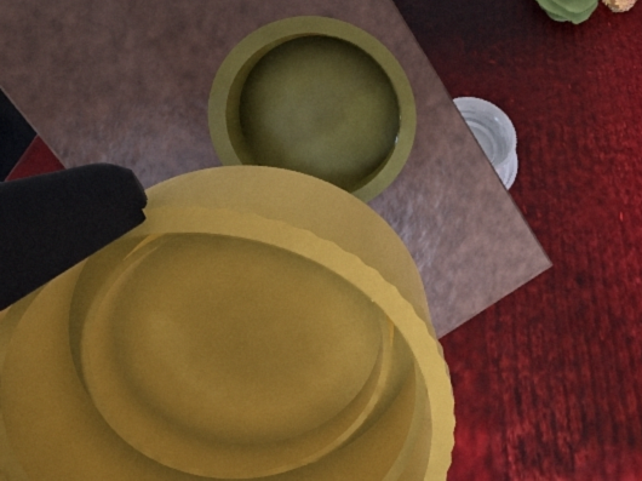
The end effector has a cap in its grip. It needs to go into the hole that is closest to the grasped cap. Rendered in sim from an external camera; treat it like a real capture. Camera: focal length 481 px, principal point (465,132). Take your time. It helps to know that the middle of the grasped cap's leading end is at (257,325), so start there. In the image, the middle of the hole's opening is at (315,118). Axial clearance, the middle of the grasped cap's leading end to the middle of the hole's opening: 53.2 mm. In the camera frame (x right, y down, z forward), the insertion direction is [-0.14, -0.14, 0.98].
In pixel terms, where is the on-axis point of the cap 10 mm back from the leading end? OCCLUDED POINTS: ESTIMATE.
(216,413)
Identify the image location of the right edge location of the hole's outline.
(400,117)
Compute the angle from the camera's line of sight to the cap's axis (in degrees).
35 degrees
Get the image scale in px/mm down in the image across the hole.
5.2
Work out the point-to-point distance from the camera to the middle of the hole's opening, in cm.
9.7 cm
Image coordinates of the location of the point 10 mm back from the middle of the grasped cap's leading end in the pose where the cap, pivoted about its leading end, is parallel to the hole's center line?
(215,405)
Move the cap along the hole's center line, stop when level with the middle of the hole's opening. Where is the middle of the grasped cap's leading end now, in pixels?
(333,180)
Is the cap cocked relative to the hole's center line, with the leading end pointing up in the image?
Yes
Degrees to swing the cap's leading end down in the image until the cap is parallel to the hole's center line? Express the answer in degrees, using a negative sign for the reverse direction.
4
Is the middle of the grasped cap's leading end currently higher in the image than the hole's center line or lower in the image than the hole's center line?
Lower
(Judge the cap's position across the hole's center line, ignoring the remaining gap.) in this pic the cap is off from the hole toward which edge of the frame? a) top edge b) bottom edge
b
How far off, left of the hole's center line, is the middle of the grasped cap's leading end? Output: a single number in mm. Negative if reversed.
-3
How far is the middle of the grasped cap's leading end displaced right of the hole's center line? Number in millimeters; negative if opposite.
3
